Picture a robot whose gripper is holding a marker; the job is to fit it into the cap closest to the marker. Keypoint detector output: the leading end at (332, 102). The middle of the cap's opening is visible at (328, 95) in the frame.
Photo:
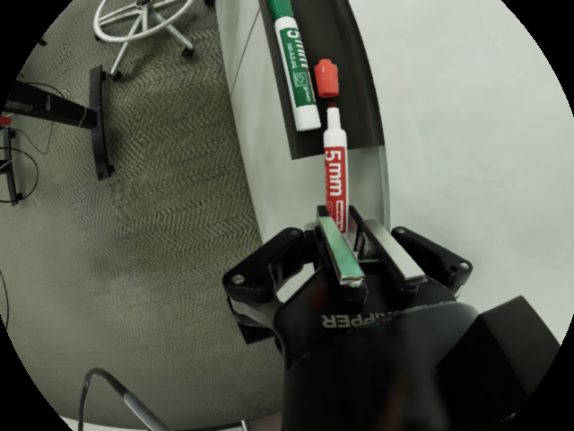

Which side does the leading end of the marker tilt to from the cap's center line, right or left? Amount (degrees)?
0 deg

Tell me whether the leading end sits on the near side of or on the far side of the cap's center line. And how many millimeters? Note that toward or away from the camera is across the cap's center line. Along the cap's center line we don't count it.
Hard to tell from this view: somewhere between 8.0 mm to the near side and 5.0 mm to the far side. I'd look again from closer, or from another side.

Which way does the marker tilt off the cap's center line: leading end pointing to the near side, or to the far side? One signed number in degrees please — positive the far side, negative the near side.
2
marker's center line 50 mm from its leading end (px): (336, 167)
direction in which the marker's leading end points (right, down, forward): [-0.06, -0.97, -0.25]
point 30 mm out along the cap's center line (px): (332, 132)
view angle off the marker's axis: 74 deg
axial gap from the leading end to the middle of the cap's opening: 6.8 mm
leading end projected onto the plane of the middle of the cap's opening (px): (331, 94)
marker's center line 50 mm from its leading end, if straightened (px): (336, 166)
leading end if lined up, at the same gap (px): (329, 103)
